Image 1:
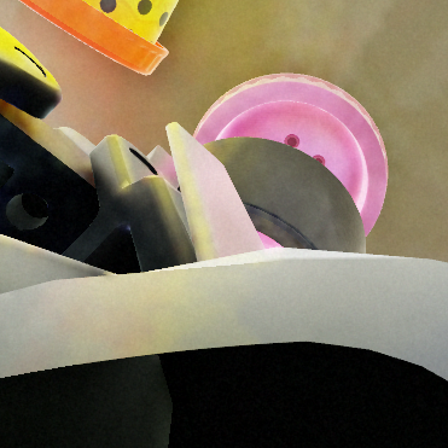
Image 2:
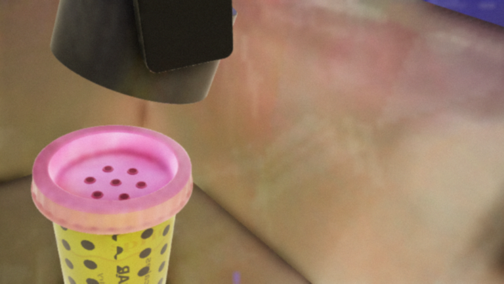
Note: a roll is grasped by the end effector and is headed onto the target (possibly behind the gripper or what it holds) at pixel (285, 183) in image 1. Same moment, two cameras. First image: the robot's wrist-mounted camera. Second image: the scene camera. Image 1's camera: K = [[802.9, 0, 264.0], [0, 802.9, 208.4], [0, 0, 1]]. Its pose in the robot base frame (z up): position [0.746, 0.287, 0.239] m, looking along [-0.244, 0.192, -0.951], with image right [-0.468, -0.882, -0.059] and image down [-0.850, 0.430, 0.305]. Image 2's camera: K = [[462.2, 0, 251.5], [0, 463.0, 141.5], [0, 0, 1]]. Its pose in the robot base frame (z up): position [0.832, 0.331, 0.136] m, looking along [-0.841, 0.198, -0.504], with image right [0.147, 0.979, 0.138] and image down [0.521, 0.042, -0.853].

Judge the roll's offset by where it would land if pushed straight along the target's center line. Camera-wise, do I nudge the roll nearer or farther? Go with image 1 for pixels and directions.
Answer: nearer
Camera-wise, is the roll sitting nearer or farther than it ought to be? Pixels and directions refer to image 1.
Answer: farther
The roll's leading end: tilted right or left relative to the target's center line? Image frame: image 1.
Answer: Right
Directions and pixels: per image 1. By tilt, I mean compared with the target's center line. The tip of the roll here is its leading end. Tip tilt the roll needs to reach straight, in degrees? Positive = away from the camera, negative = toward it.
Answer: +12°
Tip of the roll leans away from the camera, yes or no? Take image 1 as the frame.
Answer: No
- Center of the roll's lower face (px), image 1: [256, 236]
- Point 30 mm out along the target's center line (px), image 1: [280, 221]
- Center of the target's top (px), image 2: [115, 160]
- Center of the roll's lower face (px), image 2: [133, 68]
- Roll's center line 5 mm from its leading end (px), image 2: [137, 52]
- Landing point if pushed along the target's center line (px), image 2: [132, 161]
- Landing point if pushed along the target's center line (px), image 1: [265, 191]
